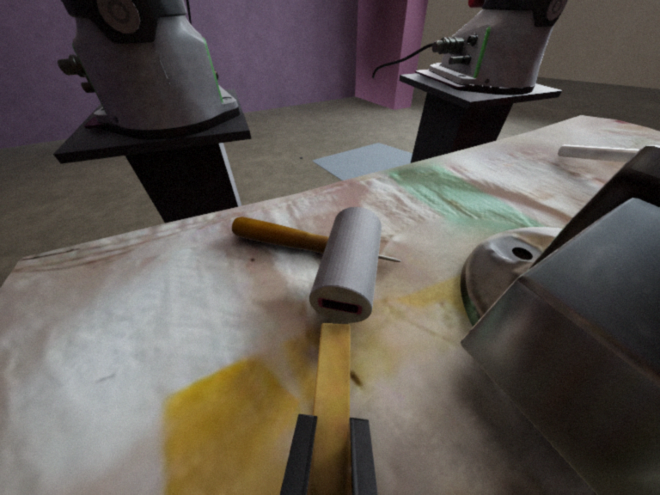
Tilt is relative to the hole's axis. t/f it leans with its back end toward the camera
false
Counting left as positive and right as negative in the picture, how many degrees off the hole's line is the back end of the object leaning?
-9°
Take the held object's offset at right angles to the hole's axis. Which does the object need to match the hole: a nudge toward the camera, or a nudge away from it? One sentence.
It needs a nudge toward the camera.
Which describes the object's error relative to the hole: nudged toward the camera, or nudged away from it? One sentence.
It's nudged away from the camera.
